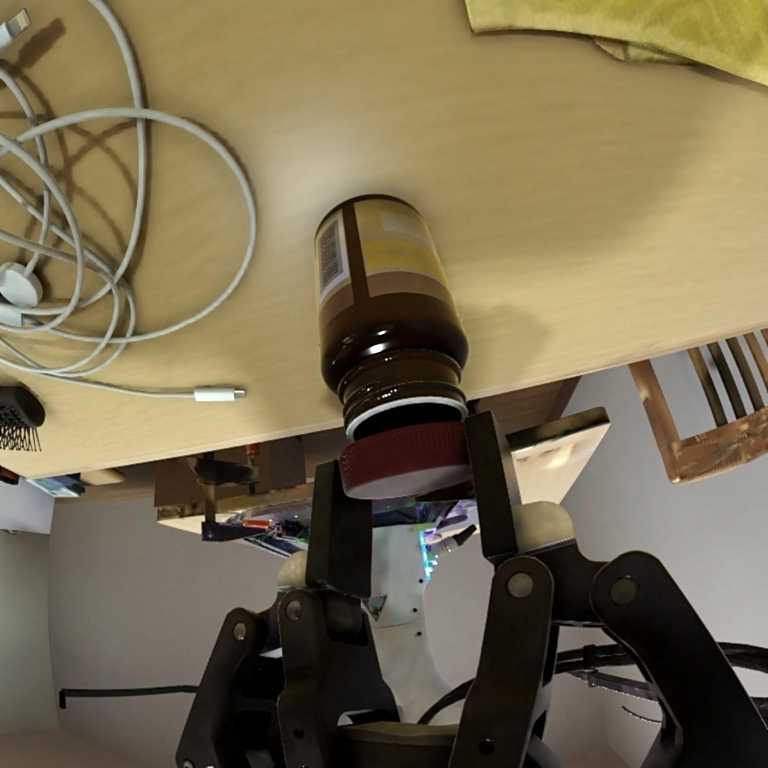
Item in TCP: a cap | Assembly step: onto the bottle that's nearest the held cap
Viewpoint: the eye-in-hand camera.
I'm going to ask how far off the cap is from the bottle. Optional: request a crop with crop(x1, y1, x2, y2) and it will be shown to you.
crop(290, 340, 530, 580)
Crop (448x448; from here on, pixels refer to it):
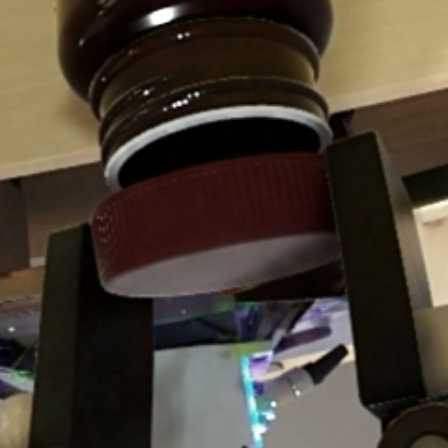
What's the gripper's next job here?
Swing the cap's back end 5.5° to the near side, pivoting on its leading end. Shift the cap 2.3 mm to the near side. Then push it straight on.
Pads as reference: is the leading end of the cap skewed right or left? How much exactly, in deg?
0.3° right
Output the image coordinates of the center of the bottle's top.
[221, 166]
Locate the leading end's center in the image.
[224, 201]
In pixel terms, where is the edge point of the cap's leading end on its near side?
[216, 160]
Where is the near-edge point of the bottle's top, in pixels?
[211, 114]
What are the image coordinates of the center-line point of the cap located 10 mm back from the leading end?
[236, 264]
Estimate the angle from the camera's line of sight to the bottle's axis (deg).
67.1
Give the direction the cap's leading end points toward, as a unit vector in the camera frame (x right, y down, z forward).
[-0.16, -0.90, 0.42]
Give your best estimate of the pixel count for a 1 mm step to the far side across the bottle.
2.5
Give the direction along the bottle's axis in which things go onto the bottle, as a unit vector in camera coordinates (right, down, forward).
[-0.14, -0.85, 0.50]
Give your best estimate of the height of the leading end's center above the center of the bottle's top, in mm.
4.7
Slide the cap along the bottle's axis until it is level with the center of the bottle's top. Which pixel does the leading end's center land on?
[219, 172]
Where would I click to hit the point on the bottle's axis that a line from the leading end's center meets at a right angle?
[226, 195]
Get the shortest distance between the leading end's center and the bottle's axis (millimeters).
2.3
